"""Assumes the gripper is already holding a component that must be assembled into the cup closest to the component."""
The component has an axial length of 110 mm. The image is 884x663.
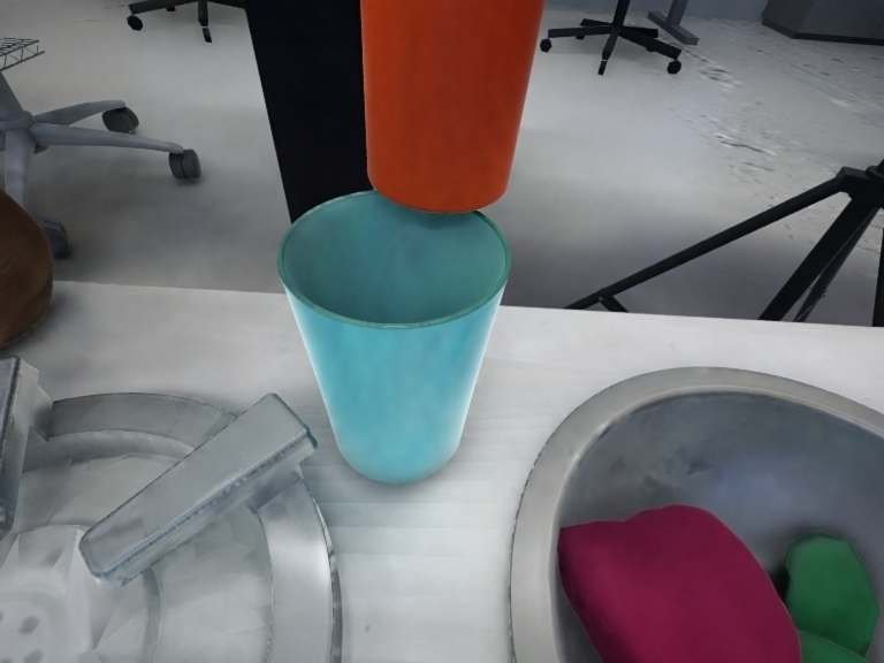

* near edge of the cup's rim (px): (390, 323)
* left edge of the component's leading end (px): (368, 175)
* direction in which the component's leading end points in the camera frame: [-0.08, 0.70, 0.70]
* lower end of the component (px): (438, 179)

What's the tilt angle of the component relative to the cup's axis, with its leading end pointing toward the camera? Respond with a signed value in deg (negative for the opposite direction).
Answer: 1

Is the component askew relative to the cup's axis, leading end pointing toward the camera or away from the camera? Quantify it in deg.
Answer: toward, 1 degree

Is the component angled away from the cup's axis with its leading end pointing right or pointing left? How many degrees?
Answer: left, 1 degree

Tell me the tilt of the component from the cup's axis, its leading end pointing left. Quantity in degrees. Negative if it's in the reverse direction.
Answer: 1

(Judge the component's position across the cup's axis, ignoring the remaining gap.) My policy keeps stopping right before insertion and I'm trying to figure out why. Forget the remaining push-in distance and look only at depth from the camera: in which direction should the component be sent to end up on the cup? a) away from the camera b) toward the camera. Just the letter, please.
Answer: b

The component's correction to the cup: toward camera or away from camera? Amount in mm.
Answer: Toward camera, 25.4 mm.
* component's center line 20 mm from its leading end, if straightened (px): (443, 90)
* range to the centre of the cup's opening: 9.3 cm
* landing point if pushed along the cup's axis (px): (437, 186)
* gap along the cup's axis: 1.9 mm
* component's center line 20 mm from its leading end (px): (445, 90)
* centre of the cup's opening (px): (396, 246)
